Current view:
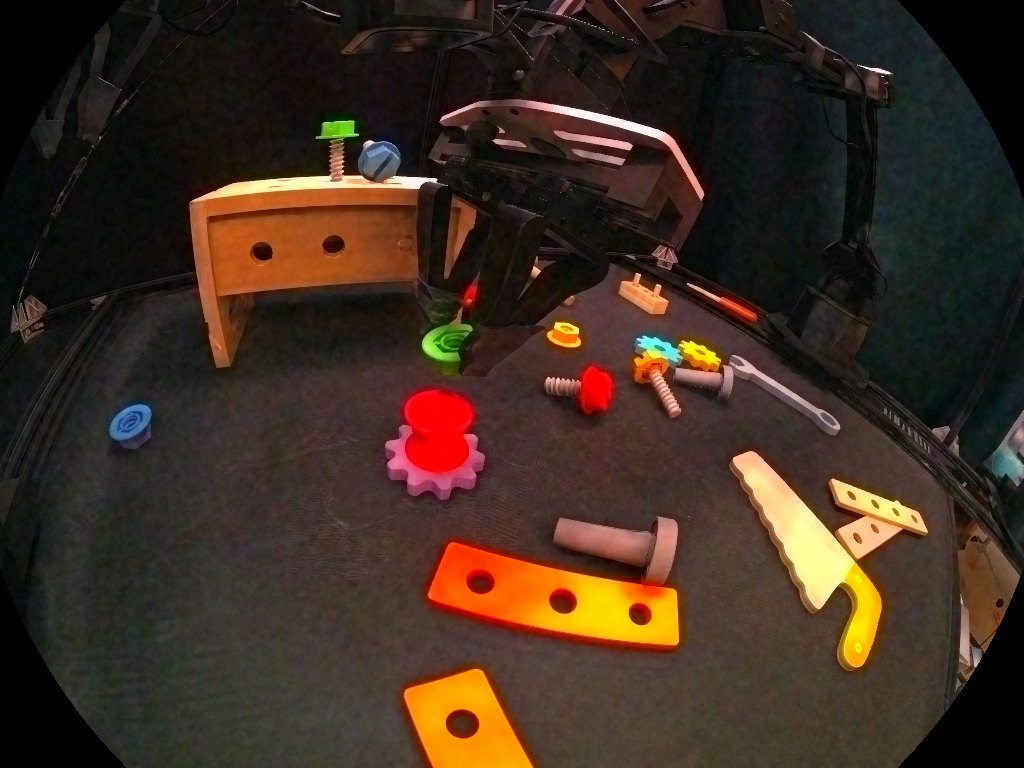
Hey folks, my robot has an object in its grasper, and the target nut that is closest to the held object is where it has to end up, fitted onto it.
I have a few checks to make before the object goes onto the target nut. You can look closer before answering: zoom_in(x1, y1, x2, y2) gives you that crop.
zoom_in(370, 290, 550, 470)
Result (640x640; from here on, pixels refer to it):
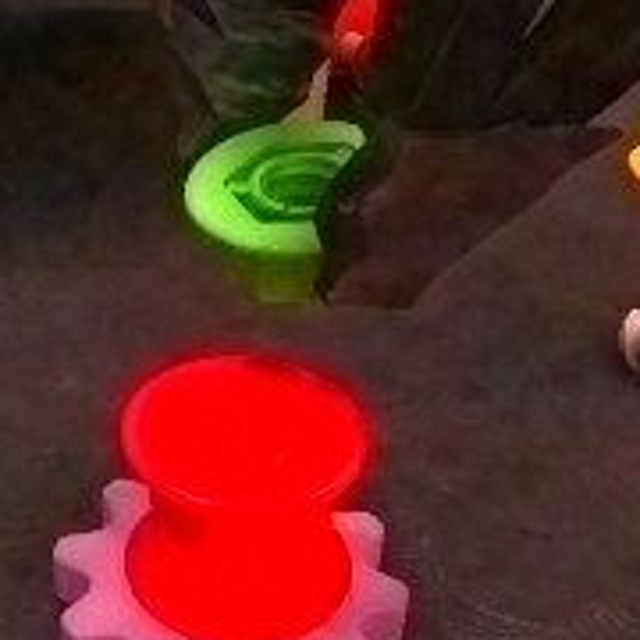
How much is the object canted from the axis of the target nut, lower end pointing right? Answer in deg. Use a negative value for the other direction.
+7.7
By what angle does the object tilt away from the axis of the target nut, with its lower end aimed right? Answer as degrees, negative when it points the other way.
+7.7
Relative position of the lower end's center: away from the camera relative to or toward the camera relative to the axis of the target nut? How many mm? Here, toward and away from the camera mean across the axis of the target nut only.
20.8 mm away
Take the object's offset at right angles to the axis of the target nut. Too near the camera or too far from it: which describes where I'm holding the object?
Too far from it.
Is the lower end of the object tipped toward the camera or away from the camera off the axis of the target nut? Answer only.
Away
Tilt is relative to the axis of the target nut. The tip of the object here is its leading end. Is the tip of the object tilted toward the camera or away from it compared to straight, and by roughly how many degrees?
Away from the camera, 4.8°
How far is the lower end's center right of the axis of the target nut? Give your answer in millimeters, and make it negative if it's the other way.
+6.7
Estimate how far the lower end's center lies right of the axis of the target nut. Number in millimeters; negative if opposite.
+6.7
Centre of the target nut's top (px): [245, 426]
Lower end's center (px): [309, 252]
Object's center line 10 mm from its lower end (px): [306, 195]
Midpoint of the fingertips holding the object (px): [261, 244]
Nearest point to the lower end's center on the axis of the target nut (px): [253, 327]
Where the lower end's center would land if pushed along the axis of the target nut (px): [298, 346]
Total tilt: 9.1°
